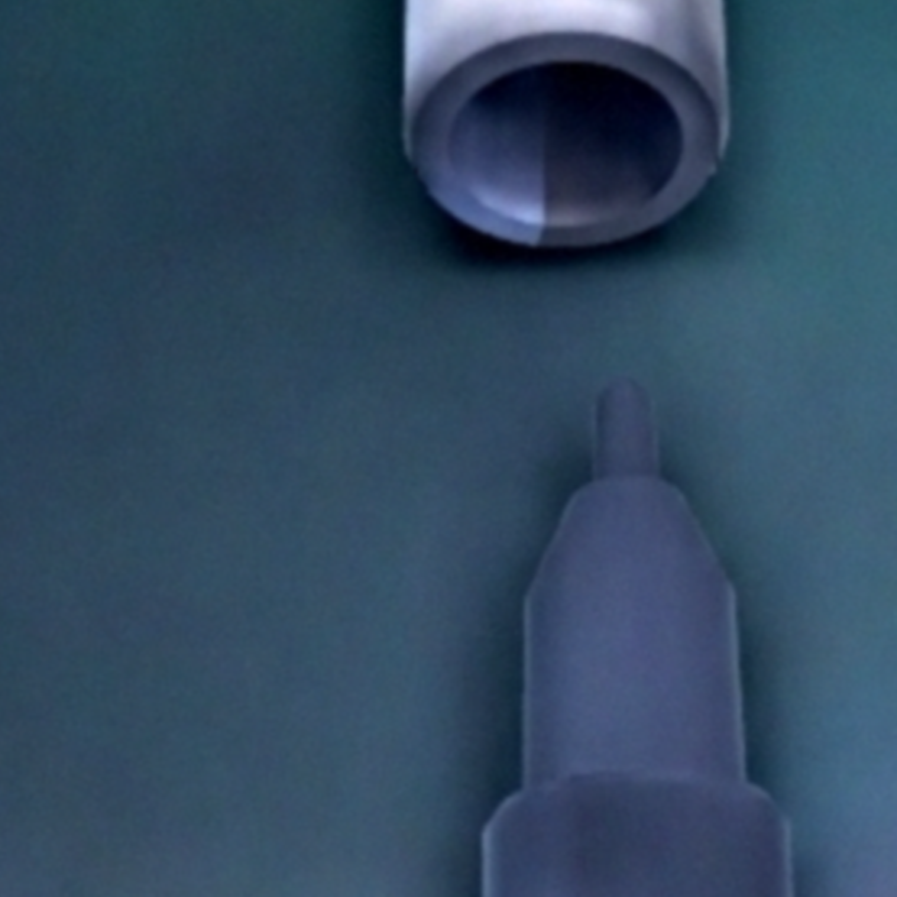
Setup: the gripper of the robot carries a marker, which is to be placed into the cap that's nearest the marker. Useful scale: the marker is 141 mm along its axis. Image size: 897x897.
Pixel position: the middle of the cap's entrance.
(565, 149)
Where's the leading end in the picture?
(622, 376)
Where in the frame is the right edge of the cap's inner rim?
(684, 145)
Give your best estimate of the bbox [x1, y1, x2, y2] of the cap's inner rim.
[447, 61, 684, 226]
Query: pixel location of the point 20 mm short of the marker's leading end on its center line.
(633, 779)
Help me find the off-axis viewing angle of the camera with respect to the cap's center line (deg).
52°
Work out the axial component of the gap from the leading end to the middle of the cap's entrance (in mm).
10.6 mm
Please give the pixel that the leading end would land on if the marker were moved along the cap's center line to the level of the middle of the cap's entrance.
(619, 177)
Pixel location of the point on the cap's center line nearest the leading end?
(568, 353)
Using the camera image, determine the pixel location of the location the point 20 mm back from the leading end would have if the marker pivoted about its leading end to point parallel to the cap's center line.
(630, 780)
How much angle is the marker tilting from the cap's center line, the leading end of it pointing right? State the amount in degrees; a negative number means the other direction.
0
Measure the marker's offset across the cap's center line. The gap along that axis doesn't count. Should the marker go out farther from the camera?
No
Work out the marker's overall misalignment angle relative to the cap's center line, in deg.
1°
